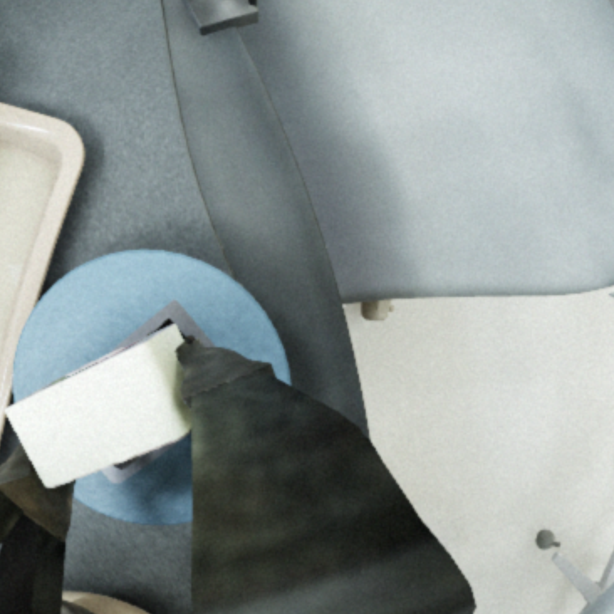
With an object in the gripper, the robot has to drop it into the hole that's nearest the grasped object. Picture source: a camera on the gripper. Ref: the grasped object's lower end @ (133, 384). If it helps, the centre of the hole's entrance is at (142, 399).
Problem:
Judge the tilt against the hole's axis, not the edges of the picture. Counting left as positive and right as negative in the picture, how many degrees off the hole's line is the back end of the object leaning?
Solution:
3°

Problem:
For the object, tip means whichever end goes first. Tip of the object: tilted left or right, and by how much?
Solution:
Right by 3°

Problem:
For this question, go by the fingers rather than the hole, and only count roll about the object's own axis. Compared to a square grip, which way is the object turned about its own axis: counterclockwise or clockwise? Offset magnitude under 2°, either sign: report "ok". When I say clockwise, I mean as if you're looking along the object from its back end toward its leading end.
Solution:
ok

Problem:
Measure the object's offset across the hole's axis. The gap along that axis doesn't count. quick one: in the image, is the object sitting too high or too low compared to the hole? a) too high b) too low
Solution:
a

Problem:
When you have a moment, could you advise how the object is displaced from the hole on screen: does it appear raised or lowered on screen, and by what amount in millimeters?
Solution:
Raised, 6.0 mm

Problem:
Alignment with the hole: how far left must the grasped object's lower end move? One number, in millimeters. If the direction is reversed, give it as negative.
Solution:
-1.3

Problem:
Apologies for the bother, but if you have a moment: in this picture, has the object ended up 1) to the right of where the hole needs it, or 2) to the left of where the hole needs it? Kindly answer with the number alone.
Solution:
2

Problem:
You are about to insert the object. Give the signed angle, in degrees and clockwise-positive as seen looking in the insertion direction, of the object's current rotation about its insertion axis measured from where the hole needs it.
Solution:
+15°

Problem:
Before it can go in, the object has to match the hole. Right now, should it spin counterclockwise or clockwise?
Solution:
counterclockwise

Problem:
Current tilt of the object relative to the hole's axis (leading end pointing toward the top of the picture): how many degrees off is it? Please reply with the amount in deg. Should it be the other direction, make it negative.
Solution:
0

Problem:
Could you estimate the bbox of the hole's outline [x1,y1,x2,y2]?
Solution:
[63, 315, 229, 472]

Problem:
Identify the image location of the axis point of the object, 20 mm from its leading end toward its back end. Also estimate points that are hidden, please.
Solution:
(110, 404)

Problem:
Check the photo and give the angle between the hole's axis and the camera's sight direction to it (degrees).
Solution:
20

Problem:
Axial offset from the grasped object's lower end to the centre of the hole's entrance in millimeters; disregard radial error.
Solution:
6.4 mm

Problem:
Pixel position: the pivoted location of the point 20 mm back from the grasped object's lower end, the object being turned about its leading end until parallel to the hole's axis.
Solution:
(114, 404)

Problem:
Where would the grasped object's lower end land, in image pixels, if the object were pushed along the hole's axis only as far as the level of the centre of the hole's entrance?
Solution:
(138, 378)
